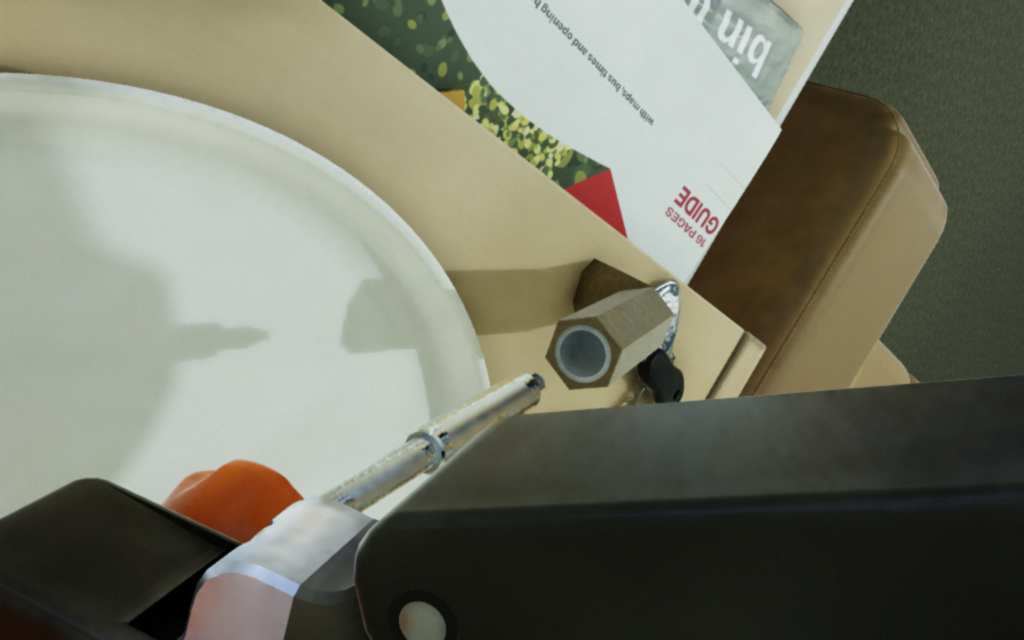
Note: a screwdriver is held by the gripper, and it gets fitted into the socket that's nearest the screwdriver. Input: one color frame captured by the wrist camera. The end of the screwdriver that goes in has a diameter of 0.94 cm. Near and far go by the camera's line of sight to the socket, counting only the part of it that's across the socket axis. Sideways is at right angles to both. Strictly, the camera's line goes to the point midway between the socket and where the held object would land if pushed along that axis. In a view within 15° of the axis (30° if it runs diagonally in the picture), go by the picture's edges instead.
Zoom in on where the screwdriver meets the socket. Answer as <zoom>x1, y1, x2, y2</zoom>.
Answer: <zoom>480, 290, 640, 450</zoom>
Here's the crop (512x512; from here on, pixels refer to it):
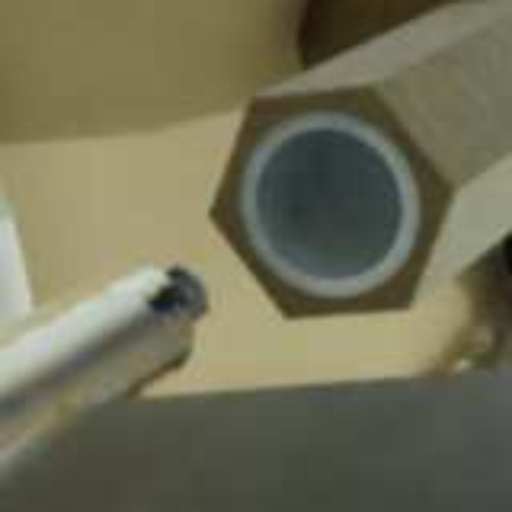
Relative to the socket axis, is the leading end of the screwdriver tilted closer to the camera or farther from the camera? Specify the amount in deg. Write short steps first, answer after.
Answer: Leading end at [199, 286]
30 mm back along its center line: [25, 393]
If it were straight, that would be at [40, 384]
The difference has a component of 17.9 px farther from the camera
At about 12.66 px/mm, that's 17.9 / 12.66 = 1.4 mm
Its back end leans asin(1.4 / 30) = 3° that way, so its leading end points closer to the camera
Answer: Closer, 3°
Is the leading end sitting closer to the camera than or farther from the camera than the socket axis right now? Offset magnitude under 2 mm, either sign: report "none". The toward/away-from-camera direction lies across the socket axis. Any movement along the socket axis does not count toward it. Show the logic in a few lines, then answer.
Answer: Leading end at [199, 286], socket at [328, 204]
Gap along the axis ≈ 19.2 mm
Pushed straight in, it lands at [282, 235]
Its miss has a component of 55.3 px farther from the camera
Scale that way ≈ 10.96 px/mm
Offset = 55.3 / 10.96 = 5.0 mm
Answer: Farther
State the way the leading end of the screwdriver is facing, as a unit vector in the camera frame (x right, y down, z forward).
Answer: [0.43, -0.19, 0.88]
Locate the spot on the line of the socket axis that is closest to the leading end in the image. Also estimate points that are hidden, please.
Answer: [248, 253]
